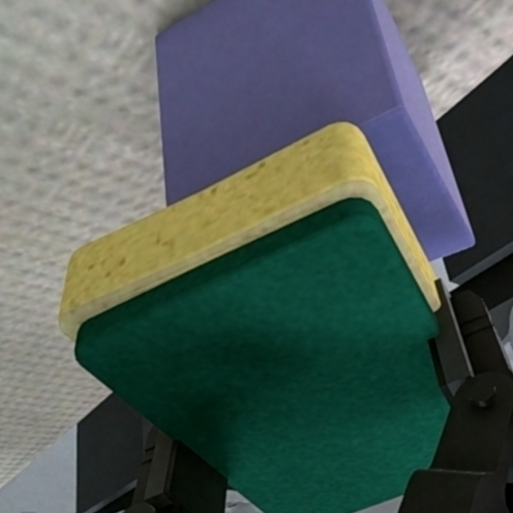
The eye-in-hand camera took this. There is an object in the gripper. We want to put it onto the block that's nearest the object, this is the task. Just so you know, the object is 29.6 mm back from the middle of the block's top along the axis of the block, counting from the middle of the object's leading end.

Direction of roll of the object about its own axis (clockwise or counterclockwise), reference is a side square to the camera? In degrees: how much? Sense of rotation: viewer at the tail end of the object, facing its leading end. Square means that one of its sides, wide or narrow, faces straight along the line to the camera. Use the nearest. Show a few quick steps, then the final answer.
Across its leading end, its midline runs from (187, 371) to (433, 268)
Square to the camera, that would run from (167, 342) to (440, 302)
So it's rolled about 21° counterclockwise
Final answer: 21° counterclockwise

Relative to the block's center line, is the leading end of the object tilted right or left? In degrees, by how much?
1° right

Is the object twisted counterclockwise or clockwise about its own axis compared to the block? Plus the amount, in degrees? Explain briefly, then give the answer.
Across its leading end, its midline runs from (187, 371) to (433, 268)
Matched to the block, that would run from (189, 373) to (432, 266)
So it's rolled about 1° clockwise
Final answer: 1° clockwise

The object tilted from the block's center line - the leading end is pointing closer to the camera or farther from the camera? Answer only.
farther

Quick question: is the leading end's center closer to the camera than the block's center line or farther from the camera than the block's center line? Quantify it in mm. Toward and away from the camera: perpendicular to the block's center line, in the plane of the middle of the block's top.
5.5 mm closer

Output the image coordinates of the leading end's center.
(304, 322)

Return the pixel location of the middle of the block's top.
(331, 234)

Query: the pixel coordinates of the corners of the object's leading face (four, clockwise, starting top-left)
(61, 253), (351, 110), (489, 374), (276, 454)

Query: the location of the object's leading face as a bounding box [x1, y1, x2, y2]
[61, 110, 489, 454]

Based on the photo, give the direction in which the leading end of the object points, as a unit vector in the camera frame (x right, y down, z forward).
[-0.11, -0.70, 0.71]

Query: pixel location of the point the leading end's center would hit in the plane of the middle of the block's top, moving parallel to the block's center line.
(288, 231)

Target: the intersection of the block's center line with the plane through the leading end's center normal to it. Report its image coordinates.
(350, 322)

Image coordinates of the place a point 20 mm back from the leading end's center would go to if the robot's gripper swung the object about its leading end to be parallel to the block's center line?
(317, 392)
